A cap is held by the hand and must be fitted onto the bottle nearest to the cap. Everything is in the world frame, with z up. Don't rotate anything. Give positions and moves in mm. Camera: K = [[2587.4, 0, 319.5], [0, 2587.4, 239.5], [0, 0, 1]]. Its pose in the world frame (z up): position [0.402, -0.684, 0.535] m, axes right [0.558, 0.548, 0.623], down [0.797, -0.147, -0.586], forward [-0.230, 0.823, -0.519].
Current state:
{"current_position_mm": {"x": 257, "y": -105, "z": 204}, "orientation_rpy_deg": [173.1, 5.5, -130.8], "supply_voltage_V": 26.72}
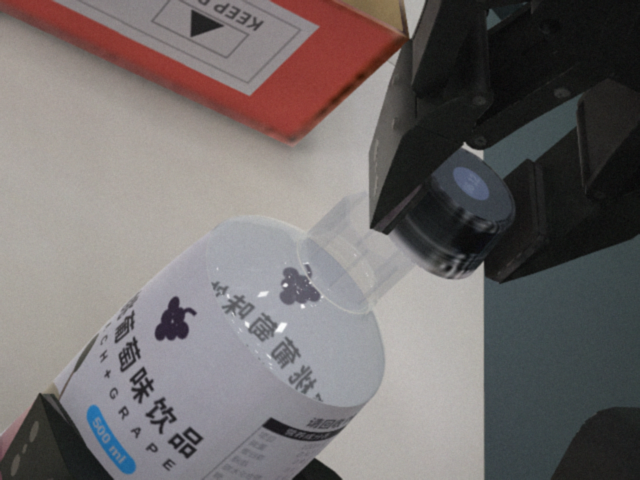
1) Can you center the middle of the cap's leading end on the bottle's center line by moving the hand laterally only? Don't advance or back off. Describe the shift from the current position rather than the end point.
{"x": -9, "y": -2, "z": 0}
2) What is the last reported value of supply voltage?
26.72 V
